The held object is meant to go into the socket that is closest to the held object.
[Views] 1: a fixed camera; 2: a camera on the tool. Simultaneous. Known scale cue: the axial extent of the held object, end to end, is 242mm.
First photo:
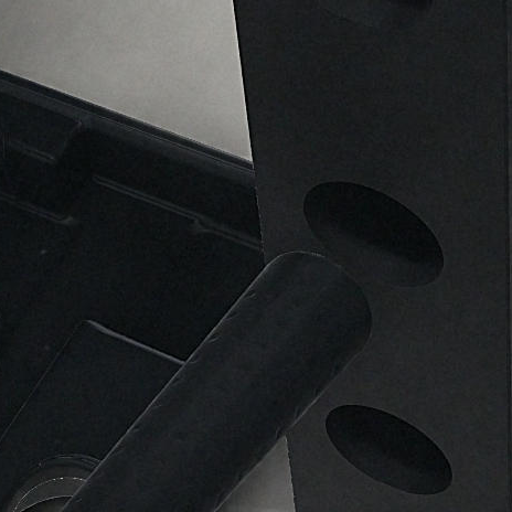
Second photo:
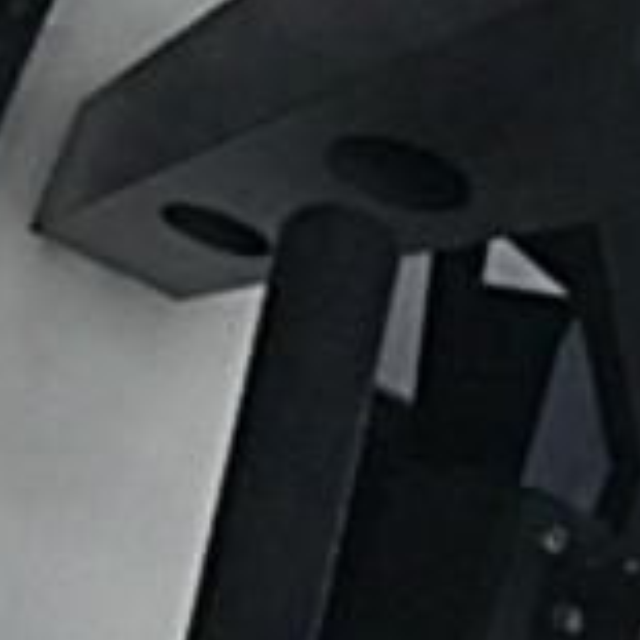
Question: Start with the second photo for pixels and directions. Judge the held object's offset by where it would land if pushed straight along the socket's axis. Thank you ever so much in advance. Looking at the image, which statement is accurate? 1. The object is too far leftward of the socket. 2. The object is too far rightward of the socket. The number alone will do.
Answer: 1
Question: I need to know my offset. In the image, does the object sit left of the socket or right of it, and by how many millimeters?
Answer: Left of it, 6.2 mm
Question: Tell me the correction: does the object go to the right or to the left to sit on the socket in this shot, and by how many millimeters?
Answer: To the right, 6.2 millimeters
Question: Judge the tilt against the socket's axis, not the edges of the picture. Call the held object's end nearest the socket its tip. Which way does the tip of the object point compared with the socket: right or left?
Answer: Left
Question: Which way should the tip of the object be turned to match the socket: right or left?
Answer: Right
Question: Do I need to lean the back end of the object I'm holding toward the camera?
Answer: No.
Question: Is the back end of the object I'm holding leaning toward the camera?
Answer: Yes.
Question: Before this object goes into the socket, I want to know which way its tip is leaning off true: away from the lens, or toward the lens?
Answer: Away from the lens
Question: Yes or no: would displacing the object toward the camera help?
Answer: Yes
